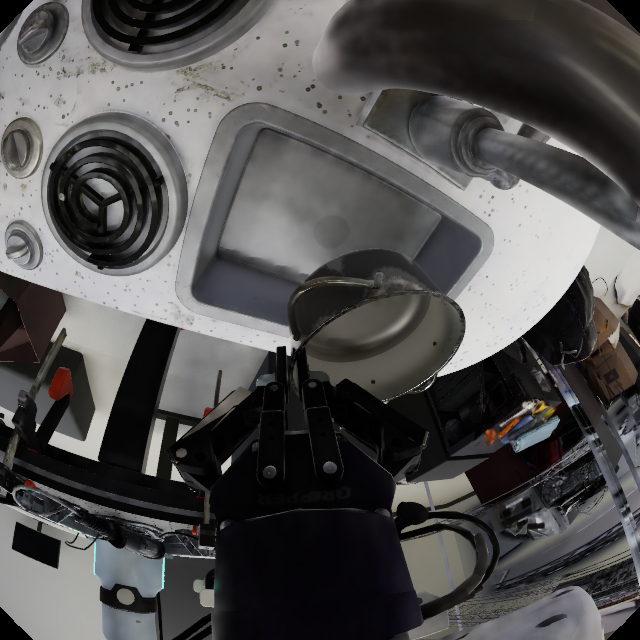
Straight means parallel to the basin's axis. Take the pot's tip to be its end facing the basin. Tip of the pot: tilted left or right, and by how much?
Left by 4°
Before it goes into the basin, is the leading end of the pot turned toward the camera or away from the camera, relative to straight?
toward
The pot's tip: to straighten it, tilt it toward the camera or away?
Away, by 5°.
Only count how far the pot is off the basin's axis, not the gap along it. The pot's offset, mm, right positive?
3 mm
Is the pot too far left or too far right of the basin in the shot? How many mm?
Right, 3 mm
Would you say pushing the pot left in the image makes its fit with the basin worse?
No
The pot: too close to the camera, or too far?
Too far
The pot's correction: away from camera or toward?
Toward the camera.
